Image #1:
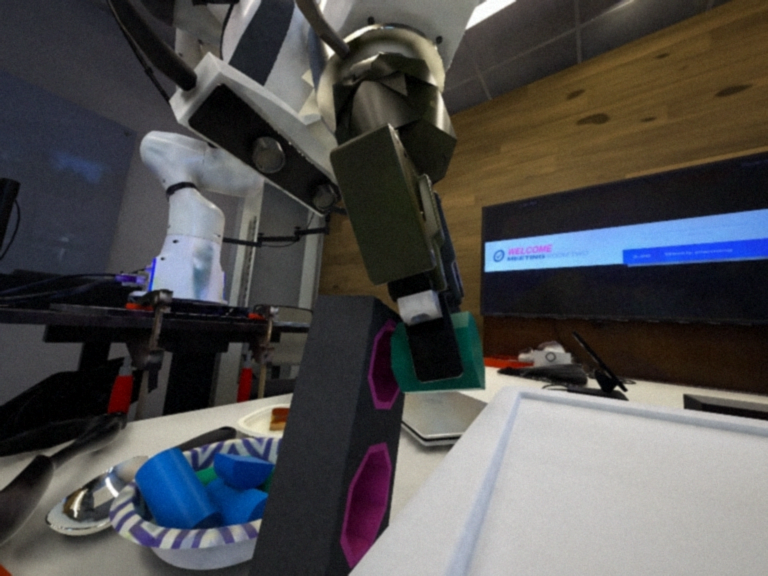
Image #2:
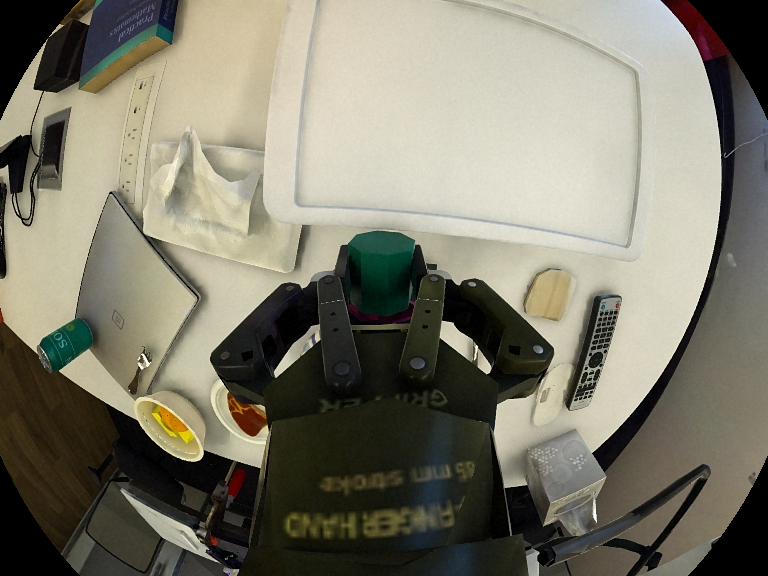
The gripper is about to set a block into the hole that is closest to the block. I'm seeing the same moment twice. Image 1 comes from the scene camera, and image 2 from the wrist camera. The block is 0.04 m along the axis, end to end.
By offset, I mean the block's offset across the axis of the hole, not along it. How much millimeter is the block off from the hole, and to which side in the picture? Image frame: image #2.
2.0 mm to the left
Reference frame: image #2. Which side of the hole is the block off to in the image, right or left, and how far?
Left, 2.0 mm
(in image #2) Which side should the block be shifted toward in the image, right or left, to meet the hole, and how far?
Right, 2.0 mm
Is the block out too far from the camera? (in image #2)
No
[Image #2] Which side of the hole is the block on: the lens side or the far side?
the lens side
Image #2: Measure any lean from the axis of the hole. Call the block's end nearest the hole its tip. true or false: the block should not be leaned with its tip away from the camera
true
